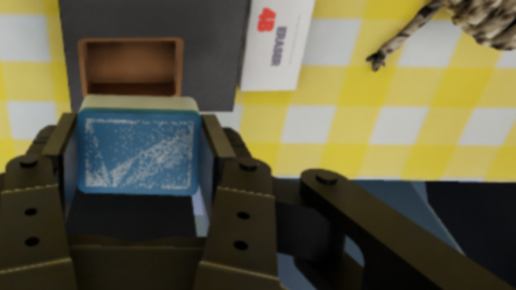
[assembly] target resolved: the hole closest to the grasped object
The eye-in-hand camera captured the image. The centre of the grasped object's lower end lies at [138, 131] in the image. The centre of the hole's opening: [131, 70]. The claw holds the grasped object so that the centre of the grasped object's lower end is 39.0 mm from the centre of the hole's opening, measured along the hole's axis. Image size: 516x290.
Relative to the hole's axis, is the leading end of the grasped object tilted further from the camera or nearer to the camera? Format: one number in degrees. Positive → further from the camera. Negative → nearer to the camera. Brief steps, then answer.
If it were straight, the grasped object would be seen about 43° from end-on
It's seen about 25° from end-on
Its tail end leans 43 - 25 = 18° nearer to the camera, so its leading end points further from the camera
=> 18
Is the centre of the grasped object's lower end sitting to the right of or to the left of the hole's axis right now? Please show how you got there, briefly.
Leading end at [138, 131], hole at [131, 70]
Gap along the axis ≈ 39.0 mm
Pushed straight in, it lands at [138, 73]
Its miss has a component of 7.6 px to the right
Scale that way ≈ 2.12 px/mm
Offset = 7.6 / 2.12 = 3.6 mm
=> Right
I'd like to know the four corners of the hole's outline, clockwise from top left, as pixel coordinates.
[82, 41], [178, 40], [175, 96], [87, 97]
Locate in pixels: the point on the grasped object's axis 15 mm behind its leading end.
[138, 149]
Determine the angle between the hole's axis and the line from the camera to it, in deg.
35°
